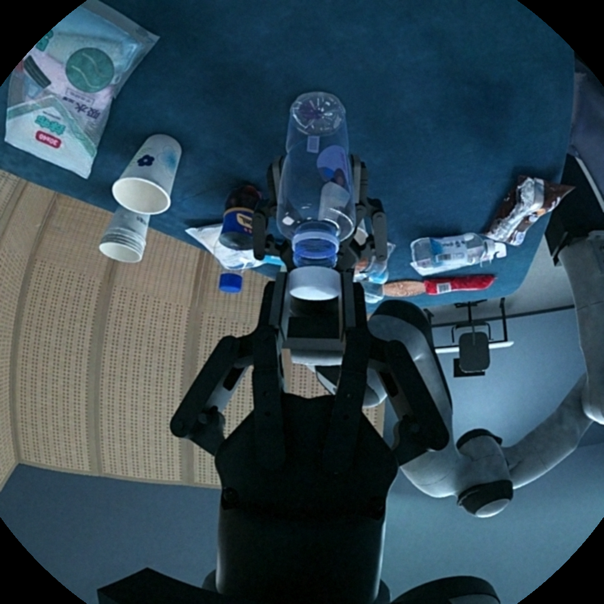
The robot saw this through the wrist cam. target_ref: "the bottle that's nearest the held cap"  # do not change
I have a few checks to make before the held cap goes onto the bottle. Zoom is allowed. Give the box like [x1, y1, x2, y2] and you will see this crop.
[280, 220, 380, 320]
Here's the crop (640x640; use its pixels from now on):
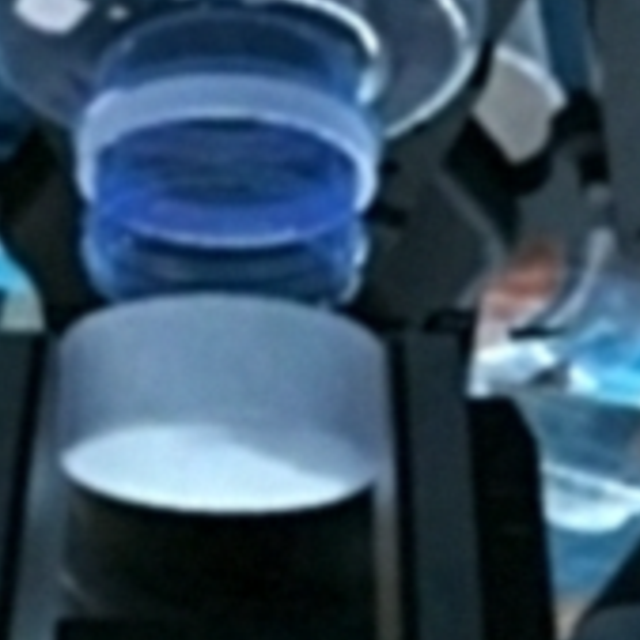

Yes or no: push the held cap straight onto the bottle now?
No. Move the held cap 0.61 cm further from the camera. Then slide it straight on.

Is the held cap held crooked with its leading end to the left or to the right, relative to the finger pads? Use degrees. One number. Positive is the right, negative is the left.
0.5
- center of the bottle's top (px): [223, 280]
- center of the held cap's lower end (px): [222, 354]
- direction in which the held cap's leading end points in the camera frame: [0.05, -0.97, 0.24]
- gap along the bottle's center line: 1.06 cm
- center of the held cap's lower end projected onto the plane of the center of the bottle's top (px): [225, 255]
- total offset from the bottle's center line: 0.61 cm
